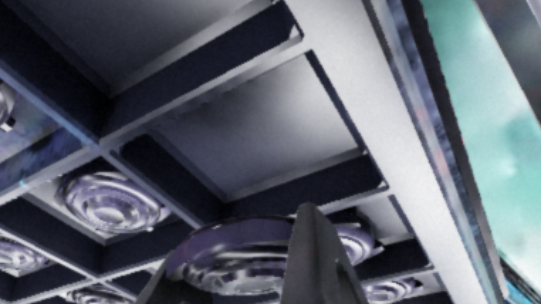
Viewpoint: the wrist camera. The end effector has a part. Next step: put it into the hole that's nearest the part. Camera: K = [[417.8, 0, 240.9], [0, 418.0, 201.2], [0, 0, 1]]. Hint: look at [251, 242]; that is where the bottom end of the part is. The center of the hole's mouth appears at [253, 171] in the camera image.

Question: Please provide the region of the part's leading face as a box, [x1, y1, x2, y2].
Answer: [179, 211, 321, 265]
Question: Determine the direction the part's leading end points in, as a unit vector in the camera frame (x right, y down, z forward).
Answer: [-0.08, -0.89, 0.45]
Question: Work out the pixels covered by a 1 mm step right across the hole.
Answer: 3.2
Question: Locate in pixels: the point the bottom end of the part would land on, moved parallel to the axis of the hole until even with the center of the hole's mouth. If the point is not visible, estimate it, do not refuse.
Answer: [253, 171]
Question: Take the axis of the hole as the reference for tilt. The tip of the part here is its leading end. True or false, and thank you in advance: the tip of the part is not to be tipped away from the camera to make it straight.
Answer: False
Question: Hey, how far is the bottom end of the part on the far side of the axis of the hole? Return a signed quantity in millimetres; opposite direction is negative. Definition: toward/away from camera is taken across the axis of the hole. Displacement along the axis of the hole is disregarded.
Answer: 0
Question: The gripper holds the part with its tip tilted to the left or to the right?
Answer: The tip is tilted to the left.
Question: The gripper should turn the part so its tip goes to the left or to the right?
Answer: So the tip goes to the right.
